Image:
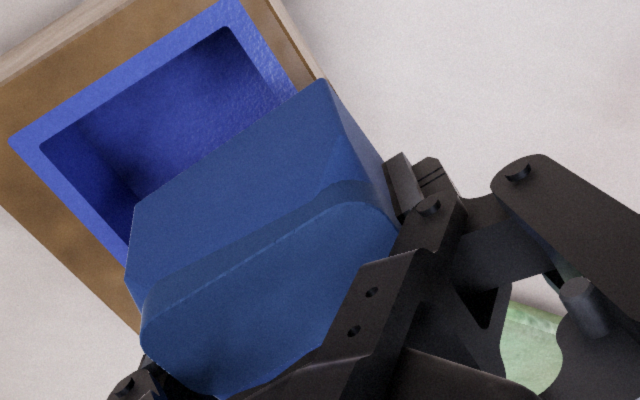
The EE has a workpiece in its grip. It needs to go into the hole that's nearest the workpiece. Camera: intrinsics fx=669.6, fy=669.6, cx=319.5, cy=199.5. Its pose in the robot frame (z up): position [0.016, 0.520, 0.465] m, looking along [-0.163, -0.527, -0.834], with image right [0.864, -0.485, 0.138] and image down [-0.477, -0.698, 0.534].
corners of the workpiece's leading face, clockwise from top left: (126, 205), (323, 74), (438, 237), (266, 337)
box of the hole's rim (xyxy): [29, 24, 346, 296]
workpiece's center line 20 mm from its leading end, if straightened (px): (298, 264)
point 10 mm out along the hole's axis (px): (197, 193)
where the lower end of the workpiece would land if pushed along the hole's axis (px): (285, 193)
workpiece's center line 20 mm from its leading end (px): (298, 266)
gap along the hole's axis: 16.2 mm
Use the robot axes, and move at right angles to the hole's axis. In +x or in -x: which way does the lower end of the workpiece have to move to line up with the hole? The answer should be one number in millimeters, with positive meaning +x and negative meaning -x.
-18.7
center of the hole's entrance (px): (197, 175)
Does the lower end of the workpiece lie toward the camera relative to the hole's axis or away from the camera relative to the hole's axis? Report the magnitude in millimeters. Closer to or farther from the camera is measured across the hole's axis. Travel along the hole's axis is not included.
8.4 mm away
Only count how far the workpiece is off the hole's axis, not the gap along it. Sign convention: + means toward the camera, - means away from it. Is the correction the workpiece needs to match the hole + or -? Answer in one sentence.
The correction is +.
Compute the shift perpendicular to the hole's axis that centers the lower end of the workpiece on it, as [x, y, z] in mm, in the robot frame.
[-18.7, 20.0, 0.0]
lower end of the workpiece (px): (290, 222)
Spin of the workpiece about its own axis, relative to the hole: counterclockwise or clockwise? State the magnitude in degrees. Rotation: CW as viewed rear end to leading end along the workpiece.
4° counterclockwise
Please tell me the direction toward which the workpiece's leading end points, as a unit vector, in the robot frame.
[0.01, 0.02, -1.00]
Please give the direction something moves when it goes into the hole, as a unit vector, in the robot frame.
[0.00, 0.00, -1.00]
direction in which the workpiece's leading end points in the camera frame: [-0.14, -0.55, 0.82]
